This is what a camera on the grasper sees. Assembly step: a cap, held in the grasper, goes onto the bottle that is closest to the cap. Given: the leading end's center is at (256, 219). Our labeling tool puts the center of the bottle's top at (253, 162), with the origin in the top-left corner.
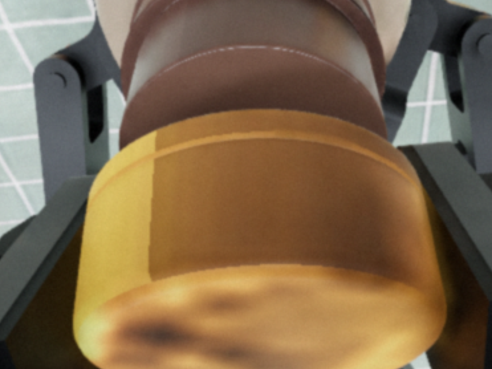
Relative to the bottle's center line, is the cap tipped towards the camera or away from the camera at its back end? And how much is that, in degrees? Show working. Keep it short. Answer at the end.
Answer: Leading end at (256, 219)
10 mm back along its center line: (259, 295)
If it were straight, that would be at (257, 288)
The difference has a component of 8.2 px away from the camera
At about 5.11 px/mm, that's 8.2 / 5.11 = 1.6 mm
Its back end leans asin(1.6 / 10) = 9° that way, so its leading end points towards the camera
So: away, 9 degrees
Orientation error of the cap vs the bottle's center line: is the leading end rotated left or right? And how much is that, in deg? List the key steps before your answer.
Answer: Leading end at (256, 219)
10 mm back along its center line: (259, 295)
If it were straight, that would be at (257, 288)
The difference has a component of 2.0 px right
At about 8.98 px/mm, that's 2.0 / 8.98 = 0.2 mm
Its back end leans asin(0.2 / 10) = 1° that way, so its leading end points left
So: left, 1 degree
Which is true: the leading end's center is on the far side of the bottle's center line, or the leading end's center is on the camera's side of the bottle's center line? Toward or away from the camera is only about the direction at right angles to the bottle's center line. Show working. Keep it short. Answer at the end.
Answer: Leading end at (256, 219), bottle at (253, 162)
Gap along the axis ≈ 7.8 mm
Pushed straight on, it lands at (255, 174)
Its miss has a component of 12.4 px away from the camera
Scale that way ≈ 5.56 px/mm
Offset = 12.4 / 5.56 = 2.2 mm
So: far side
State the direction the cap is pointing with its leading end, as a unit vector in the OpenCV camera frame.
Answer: [-0.05, -0.82, 0.56]
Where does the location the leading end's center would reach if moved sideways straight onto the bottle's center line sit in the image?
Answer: (254, 207)
